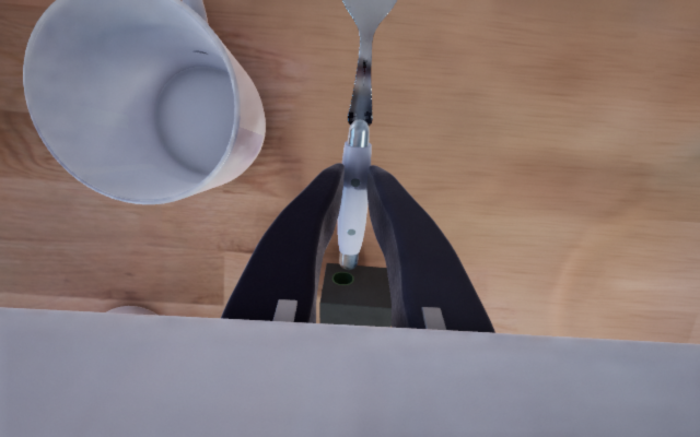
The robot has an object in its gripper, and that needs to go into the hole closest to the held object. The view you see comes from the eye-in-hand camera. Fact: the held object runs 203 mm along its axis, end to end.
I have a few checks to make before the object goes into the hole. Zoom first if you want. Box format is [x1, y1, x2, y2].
[300, 190, 410, 300]
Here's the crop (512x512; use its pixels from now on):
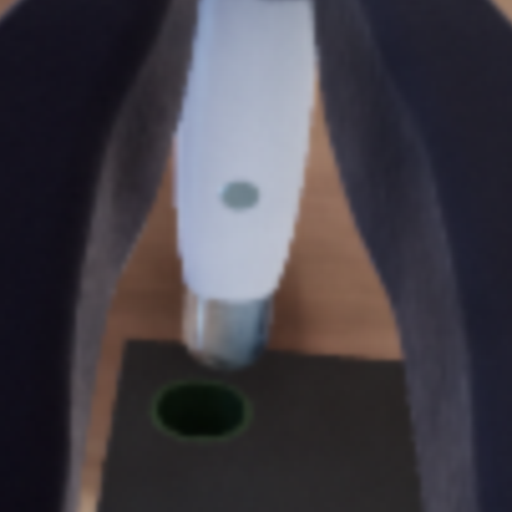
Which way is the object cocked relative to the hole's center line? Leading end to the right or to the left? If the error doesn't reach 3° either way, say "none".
none
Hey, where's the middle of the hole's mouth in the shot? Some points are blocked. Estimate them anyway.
[201, 410]
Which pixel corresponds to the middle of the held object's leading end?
[224, 362]
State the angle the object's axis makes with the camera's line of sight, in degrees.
42.7°
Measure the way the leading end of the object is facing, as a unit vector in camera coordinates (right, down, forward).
[-0.06, 0.79, 0.60]
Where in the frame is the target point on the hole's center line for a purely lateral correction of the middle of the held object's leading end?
[204, 360]
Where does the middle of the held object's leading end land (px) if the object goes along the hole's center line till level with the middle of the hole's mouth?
[220, 411]
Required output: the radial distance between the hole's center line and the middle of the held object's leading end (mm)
3 mm
